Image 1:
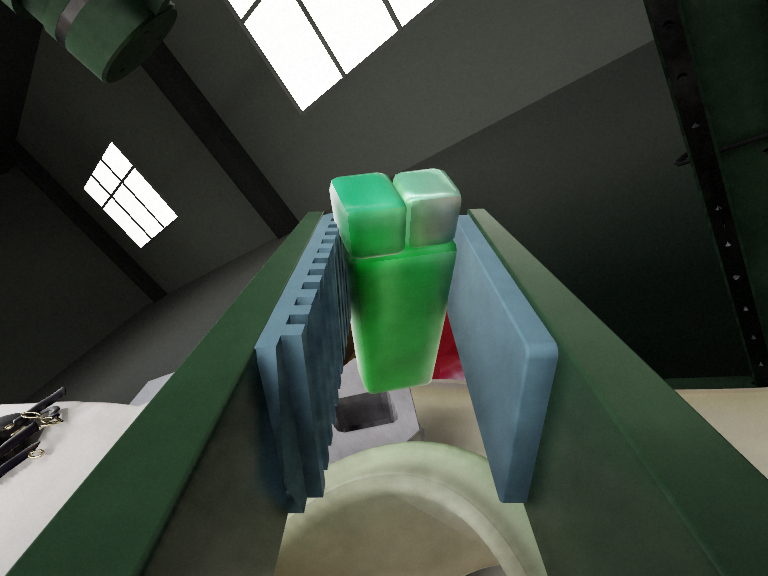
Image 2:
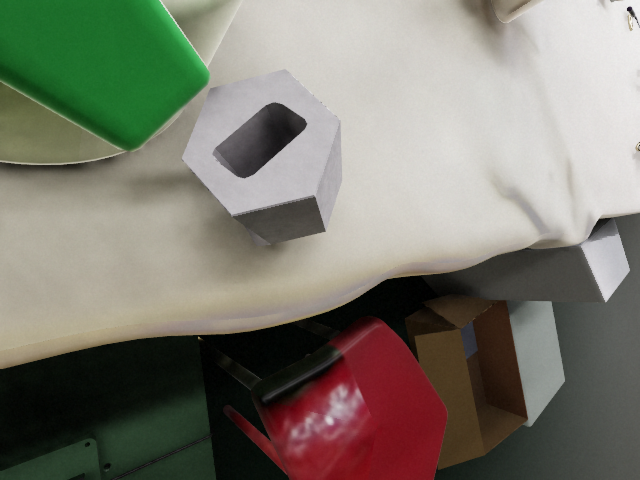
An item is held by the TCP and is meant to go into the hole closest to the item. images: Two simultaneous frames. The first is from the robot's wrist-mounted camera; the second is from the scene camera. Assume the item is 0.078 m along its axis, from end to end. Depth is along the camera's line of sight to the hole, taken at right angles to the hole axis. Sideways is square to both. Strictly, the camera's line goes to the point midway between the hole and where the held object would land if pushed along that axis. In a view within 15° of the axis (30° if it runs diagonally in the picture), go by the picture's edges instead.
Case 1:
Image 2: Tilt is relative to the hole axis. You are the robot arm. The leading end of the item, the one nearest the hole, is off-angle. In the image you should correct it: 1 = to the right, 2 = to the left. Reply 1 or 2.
2
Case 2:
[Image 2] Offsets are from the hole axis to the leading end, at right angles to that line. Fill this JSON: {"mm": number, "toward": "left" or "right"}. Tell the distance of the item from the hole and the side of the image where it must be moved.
{"mm": 13.6, "toward": "right"}
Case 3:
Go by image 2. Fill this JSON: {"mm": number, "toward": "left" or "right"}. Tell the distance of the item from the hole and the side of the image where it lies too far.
{"mm": 13.6, "toward": "left"}
